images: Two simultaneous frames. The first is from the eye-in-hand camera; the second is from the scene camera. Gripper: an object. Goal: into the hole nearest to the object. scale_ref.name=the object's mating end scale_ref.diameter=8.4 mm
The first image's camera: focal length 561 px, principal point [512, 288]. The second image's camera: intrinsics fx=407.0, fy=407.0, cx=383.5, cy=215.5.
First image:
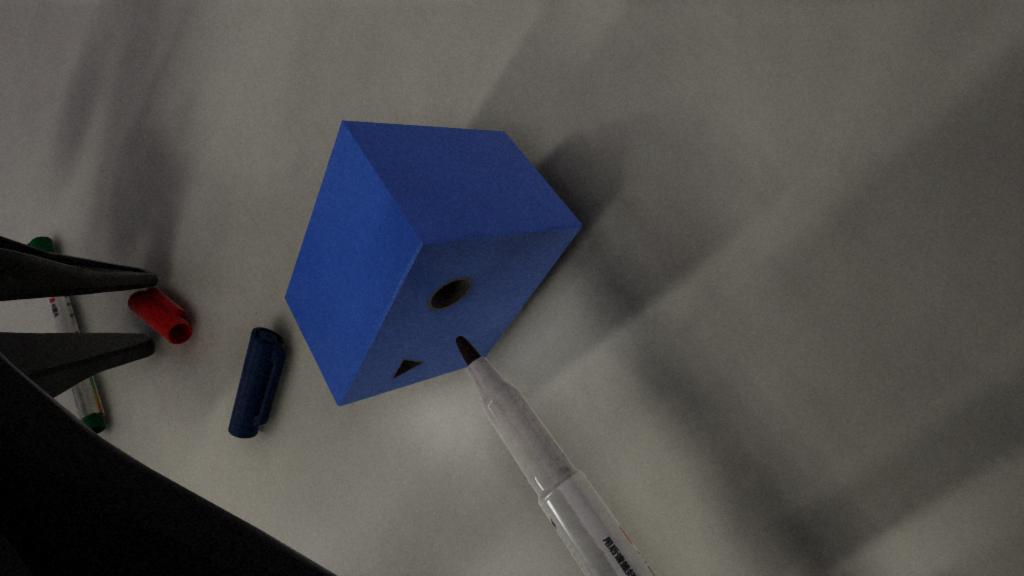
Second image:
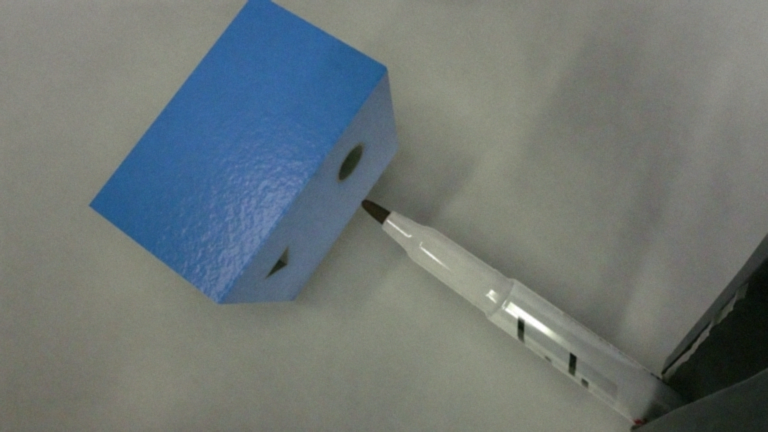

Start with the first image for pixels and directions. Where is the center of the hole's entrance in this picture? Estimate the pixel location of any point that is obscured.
[450, 294]
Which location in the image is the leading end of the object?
[457, 337]
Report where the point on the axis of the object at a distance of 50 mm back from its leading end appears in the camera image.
[605, 553]
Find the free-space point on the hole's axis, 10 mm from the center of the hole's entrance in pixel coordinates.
[474, 331]
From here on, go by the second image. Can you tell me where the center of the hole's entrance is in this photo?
[350, 162]
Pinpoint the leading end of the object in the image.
[362, 201]
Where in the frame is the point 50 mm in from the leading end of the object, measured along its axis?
[557, 337]
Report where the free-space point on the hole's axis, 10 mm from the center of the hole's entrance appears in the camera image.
[387, 186]
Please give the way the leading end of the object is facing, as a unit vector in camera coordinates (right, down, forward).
[-0.81, -0.57, 0.12]
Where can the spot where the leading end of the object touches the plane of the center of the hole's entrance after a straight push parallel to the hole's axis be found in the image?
[336, 184]
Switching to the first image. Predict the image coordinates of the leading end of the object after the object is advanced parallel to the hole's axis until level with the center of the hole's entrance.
[441, 311]
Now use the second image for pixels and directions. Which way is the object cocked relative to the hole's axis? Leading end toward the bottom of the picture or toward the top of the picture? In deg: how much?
Up, 2°
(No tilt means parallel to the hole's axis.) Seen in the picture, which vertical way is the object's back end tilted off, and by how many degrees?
Down, 2°
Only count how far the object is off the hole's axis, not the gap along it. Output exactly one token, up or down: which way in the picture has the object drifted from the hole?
down
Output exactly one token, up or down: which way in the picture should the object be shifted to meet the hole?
up
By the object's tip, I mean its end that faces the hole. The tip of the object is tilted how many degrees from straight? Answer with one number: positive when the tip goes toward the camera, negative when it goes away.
+3°
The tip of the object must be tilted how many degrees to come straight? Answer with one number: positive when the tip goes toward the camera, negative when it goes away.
-3°
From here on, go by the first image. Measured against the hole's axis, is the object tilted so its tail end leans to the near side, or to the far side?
Far side
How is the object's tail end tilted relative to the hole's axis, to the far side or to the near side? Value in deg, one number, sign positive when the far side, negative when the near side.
4
